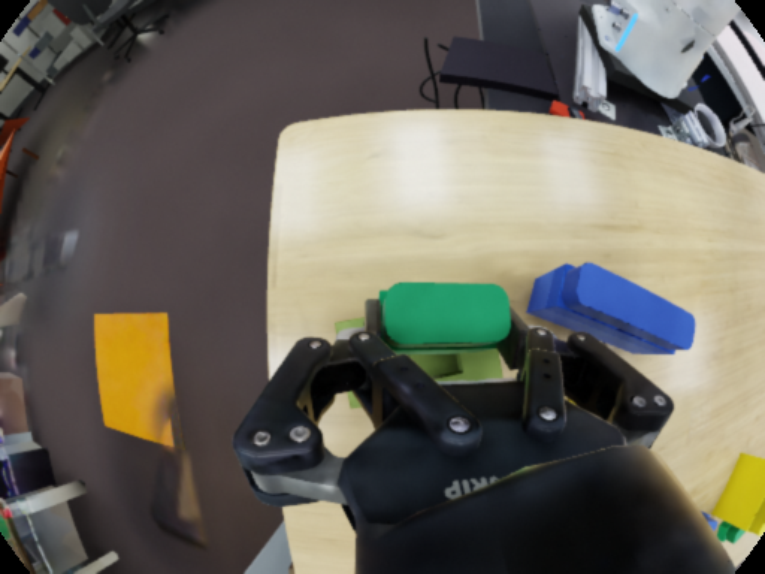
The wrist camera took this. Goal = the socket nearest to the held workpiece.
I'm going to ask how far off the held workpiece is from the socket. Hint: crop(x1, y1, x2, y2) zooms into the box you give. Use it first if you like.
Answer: crop(350, 220, 570, 440)
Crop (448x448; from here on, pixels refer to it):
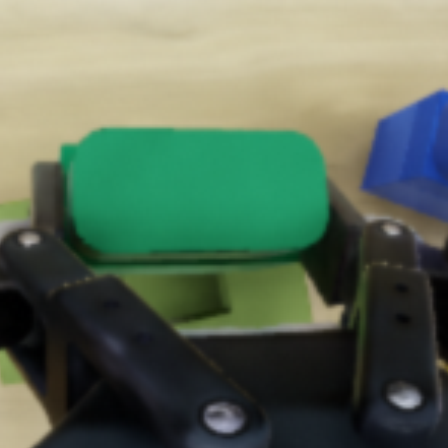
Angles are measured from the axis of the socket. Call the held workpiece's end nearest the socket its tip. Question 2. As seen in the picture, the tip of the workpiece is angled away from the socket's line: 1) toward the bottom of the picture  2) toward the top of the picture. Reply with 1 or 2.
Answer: 1
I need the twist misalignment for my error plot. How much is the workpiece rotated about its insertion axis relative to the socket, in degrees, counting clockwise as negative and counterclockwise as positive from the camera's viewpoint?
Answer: -11°
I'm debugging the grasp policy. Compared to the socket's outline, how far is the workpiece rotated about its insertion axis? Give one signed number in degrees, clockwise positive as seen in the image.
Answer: 11°
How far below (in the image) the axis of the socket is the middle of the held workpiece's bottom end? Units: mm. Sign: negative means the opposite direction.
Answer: -19
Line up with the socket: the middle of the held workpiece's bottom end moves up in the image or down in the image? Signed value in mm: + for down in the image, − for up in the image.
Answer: 19
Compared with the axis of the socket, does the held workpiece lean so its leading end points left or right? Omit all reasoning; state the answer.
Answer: left
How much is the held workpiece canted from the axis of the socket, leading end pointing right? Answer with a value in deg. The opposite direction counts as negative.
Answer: -7
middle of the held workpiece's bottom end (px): (157, 224)
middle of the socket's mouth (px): (123, 282)
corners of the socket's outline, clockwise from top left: (13, 249), (212, 210), (232, 312), (32, 351)
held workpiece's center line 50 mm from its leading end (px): (197, 195)
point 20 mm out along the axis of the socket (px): (123, 287)
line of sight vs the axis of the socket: 4°
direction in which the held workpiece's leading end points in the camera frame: [-0.05, 0.26, 0.96]
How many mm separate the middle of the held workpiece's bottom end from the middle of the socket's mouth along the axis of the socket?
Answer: Hard to tell when looking along the axis: roughly 5 to 26 mm. A look from the side would help.
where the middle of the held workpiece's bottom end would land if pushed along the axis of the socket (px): (155, 224)
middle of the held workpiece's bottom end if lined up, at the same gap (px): (123, 284)
